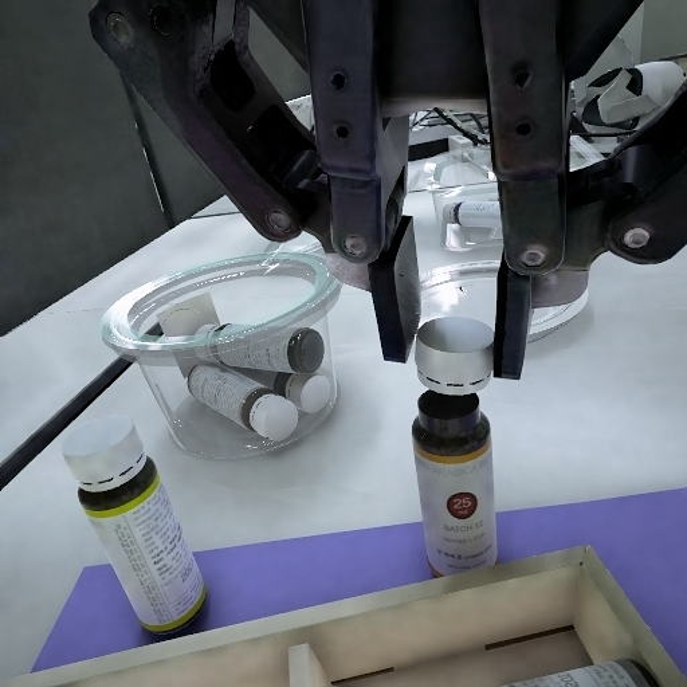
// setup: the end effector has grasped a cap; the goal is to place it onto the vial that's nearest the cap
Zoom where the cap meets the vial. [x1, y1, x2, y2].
[370, 290, 550, 470]
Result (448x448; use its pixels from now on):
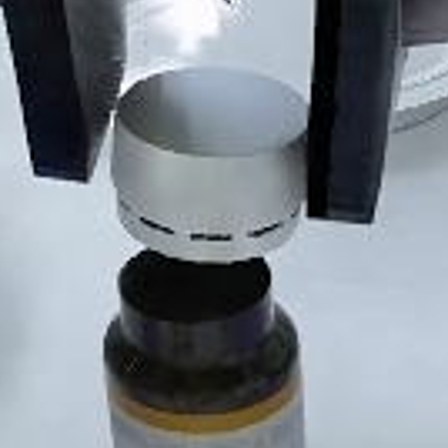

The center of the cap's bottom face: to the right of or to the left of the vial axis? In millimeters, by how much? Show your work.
Bottom at x=207, y=211, vial at x=193, y=277
Gap along the axis ≈ 10.8 mm
Pushed straight on, it lands at x=213, y=289
Its miss has a component of 19.3 px to the right
Scale that way ≈ 8.56 px/mm
Offset = 19.3 / 8.56 = 2.3 mm
Final answer: right, 2.3 mm

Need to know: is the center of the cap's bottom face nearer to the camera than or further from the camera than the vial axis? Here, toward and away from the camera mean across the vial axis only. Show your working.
Bottom at x=207, y=211, vial at x=193, y=277
Gap along the axis ≈ 10.8 mm
Pushed straight on, it lands at x=213, y=289
Its miss has a component of 13.1 px nearer to the camera
Scale that way ≈ 4.76 px/mm
Offset = 13.1 / 4.76 = 2.8 mm
Final answer: nearer

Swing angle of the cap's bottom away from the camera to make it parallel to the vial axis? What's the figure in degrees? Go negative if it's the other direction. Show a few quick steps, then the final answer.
Bottom at x=207, y=211
10 mm back along its center line: x=211, y=135
If it were straight, that would be at x=201, y=134
The difference has a component of 1.3 px nearer to the camera
At about 4.25 px/mm, that's 1.3 / 4.25 = 0.3 mm
Its top leans asin(0.3 / 10) = 2° that way, so its bottom points further from the camera
Final answer: -2

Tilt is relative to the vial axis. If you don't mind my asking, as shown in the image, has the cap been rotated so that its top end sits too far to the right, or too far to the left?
Its top end sits 6° too far to the right.

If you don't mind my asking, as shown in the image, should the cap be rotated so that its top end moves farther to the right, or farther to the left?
Its top end should move 6° farther to the left.

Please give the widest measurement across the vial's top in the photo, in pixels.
155 px

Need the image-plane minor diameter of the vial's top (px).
85 px

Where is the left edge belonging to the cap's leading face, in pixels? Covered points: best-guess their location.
x=116, y=209

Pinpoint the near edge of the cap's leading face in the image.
x=212, y=263

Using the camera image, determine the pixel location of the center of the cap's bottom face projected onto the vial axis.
x=186, y=200

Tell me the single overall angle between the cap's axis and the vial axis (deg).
6 deg
